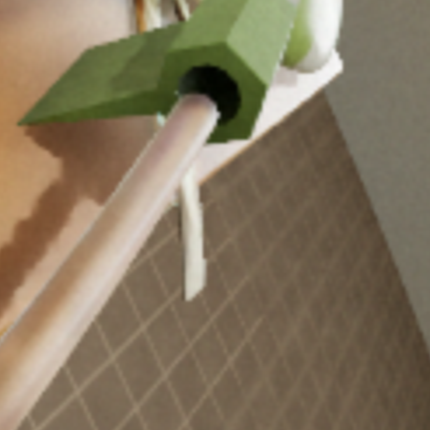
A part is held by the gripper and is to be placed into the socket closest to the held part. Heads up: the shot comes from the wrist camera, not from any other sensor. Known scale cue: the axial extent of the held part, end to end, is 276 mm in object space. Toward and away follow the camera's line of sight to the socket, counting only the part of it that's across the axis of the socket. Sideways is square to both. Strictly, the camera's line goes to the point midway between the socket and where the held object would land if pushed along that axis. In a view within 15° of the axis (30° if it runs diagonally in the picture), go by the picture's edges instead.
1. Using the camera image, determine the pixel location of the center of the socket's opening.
(208, 96)

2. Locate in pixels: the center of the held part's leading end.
(197, 111)

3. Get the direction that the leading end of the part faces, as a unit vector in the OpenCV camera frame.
[0.41, -0.46, 0.79]

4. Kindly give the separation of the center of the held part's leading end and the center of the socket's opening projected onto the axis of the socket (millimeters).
4.3 mm

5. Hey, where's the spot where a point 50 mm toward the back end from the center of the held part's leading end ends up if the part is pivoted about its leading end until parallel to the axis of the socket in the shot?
(130, 235)

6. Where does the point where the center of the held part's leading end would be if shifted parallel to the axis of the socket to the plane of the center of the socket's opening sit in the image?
(202, 103)

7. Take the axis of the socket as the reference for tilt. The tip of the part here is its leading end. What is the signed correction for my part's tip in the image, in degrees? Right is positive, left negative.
-3°

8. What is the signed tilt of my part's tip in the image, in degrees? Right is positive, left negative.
3°

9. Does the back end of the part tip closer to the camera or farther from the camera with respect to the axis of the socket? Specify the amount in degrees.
Farther, 4°

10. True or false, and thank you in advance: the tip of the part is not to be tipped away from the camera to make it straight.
False

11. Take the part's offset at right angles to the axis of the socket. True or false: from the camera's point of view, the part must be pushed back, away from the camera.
False
